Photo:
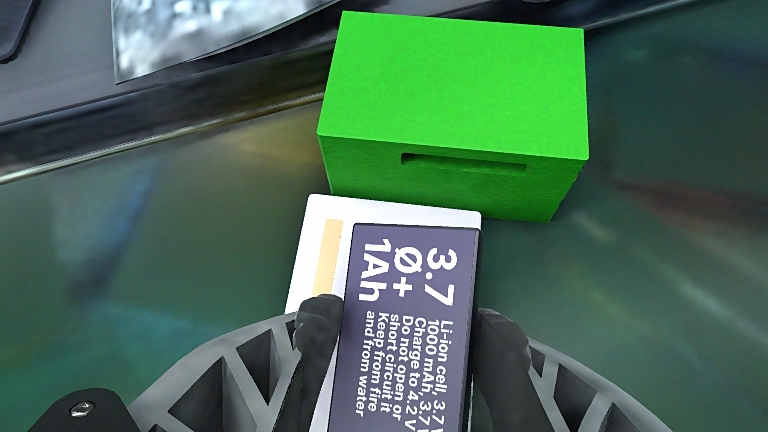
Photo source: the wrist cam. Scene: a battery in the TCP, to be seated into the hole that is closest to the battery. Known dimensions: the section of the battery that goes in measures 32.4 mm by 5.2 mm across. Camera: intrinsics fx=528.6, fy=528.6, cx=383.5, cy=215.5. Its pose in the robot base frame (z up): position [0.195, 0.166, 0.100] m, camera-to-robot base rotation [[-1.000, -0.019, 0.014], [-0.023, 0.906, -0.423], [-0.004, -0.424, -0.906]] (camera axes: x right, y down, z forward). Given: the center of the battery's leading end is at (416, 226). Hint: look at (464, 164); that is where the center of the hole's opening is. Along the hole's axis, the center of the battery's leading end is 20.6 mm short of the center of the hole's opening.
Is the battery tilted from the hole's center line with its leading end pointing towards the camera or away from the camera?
Towards
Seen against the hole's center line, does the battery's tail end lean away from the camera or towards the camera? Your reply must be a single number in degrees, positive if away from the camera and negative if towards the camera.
15
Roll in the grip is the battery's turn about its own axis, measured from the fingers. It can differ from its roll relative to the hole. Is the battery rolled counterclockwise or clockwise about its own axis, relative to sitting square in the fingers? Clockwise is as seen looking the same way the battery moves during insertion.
Counterclockwise
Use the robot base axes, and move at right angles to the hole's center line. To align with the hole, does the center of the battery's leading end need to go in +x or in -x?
-x
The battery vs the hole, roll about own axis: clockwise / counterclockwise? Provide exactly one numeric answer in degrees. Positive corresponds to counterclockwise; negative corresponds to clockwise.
21
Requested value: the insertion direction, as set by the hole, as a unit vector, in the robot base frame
[-0.10, -0.99, 0.00]
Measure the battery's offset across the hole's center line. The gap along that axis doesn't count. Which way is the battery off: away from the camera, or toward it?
toward
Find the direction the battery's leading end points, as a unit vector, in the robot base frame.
[-0.09, -0.96, 0.27]
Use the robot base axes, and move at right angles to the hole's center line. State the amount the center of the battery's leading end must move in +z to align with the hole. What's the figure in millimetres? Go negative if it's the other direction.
-3.6
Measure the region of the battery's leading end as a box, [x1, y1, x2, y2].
[351, 221, 485, 231]
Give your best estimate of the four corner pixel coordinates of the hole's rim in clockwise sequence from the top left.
(400, 152), (532, 164), (526, 176), (400, 164)
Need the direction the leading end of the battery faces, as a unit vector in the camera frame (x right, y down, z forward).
[0.11, -0.98, 0.16]
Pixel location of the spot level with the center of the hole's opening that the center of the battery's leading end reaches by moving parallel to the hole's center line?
(424, 153)
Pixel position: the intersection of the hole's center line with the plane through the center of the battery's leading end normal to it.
(459, 237)
